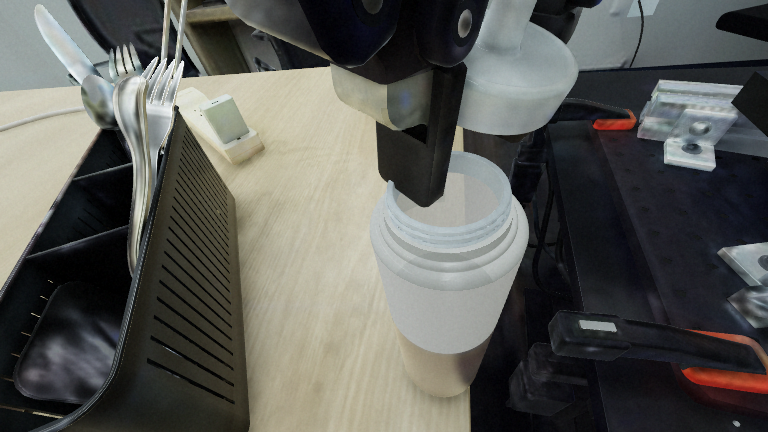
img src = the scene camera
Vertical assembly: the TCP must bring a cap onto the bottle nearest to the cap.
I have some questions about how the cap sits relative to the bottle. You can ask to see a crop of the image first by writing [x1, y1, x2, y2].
[270, 0, 610, 340]
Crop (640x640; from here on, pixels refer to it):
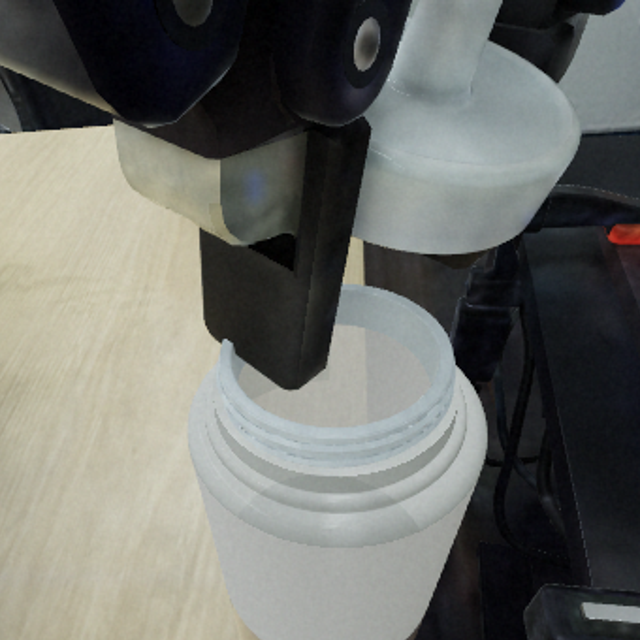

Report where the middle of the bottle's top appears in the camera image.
x=331, y=348

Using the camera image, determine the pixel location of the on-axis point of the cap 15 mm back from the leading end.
x=443, y=43

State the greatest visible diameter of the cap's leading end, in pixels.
287 px

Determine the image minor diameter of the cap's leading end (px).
153 px

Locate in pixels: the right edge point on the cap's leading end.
x=534, y=190

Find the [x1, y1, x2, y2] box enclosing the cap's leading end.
[257, 87, 534, 256]

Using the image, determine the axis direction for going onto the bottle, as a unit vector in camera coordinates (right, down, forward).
[0.13, 0.68, 0.73]

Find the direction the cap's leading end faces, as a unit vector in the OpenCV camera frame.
[-0.10, 0.55, 0.83]

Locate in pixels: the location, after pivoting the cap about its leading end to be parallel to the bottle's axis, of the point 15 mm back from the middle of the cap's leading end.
x=409, y=36

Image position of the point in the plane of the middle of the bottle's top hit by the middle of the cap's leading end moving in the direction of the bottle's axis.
x=382, y=275

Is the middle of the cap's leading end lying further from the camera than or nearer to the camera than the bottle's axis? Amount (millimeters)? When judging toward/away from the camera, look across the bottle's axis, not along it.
Further, 19 mm

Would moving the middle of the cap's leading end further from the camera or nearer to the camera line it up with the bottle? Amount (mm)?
Nearer, 19 mm

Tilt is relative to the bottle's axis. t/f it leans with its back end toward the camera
true

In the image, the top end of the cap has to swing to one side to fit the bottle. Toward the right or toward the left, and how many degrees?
Toward the left, 15°

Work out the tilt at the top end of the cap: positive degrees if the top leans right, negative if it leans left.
+15°
